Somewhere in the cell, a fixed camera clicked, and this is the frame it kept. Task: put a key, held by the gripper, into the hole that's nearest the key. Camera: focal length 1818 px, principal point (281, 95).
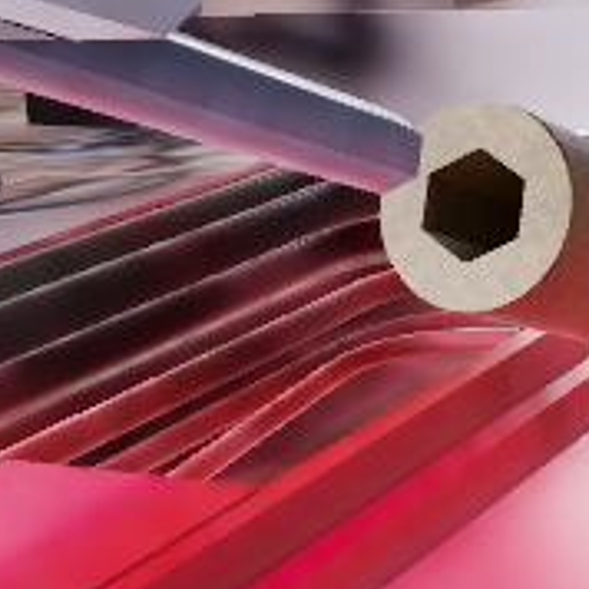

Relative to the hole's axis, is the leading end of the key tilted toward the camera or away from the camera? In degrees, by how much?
Away, 2°
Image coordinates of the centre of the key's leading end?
(388, 153)
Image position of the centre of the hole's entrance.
(472, 205)
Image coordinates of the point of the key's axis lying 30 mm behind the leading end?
(155, 74)
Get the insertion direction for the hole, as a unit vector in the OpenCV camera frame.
[0.54, 0.20, 0.82]
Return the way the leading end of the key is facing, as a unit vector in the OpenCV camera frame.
[0.52, 0.19, 0.84]
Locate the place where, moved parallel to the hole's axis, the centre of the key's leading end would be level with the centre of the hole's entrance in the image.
(473, 183)
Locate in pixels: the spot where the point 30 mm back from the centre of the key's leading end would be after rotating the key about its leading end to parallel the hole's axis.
(146, 68)
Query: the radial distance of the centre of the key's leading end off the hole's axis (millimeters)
1.8 mm
